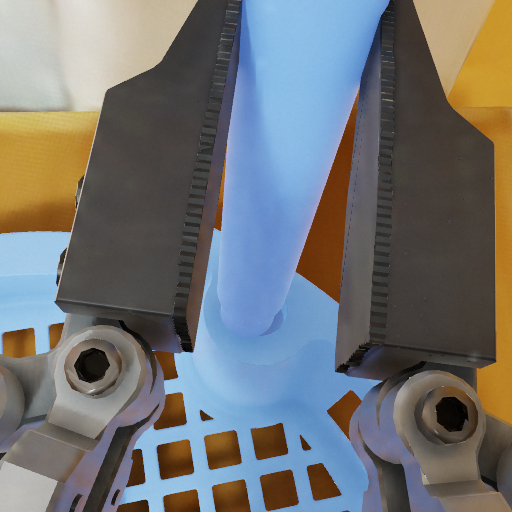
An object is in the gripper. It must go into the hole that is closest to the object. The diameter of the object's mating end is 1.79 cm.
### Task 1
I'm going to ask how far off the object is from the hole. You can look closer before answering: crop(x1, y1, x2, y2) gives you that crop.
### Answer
crop(140, 210, 340, 410)
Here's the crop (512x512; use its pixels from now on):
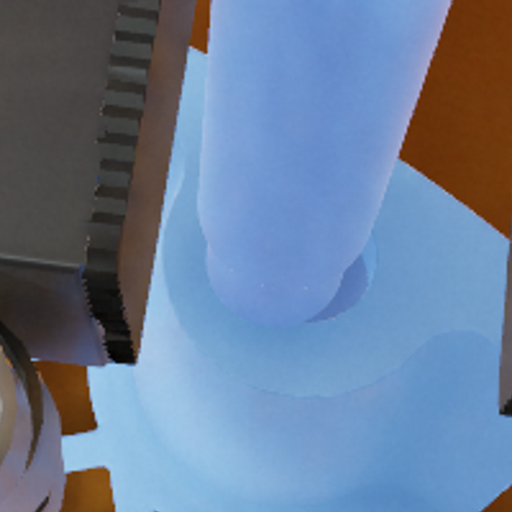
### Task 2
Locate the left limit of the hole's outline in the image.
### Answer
(239, 240)
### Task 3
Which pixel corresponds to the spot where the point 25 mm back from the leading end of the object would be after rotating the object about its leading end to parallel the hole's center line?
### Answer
(284, 200)
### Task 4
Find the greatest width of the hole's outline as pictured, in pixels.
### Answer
140
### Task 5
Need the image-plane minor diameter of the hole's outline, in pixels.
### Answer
132
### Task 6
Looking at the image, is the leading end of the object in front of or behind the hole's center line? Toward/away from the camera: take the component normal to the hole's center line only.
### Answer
In front
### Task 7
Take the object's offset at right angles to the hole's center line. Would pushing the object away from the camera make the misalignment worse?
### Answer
No
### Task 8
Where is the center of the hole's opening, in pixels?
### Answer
(307, 253)
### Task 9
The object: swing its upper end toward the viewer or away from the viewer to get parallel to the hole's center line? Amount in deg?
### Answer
3° toward
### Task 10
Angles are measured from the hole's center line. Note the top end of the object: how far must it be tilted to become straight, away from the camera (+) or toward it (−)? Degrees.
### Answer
-3°
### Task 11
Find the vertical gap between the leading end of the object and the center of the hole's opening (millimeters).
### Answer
3.6
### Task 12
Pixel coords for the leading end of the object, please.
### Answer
(274, 264)
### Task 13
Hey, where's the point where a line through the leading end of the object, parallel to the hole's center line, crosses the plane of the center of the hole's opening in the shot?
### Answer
(273, 271)
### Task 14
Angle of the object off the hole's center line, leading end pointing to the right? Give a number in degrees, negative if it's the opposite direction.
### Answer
-1
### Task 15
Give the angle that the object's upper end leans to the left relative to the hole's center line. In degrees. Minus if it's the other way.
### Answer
-1
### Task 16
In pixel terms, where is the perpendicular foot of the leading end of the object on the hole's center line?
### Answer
(309, 245)
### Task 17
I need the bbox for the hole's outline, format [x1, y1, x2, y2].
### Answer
[237, 187, 377, 321]
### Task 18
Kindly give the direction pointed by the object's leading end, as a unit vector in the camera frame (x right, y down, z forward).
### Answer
[-0.08, 0.43, 0.90]
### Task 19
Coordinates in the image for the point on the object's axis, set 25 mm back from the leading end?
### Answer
(289, 189)
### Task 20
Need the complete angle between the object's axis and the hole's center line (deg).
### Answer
3
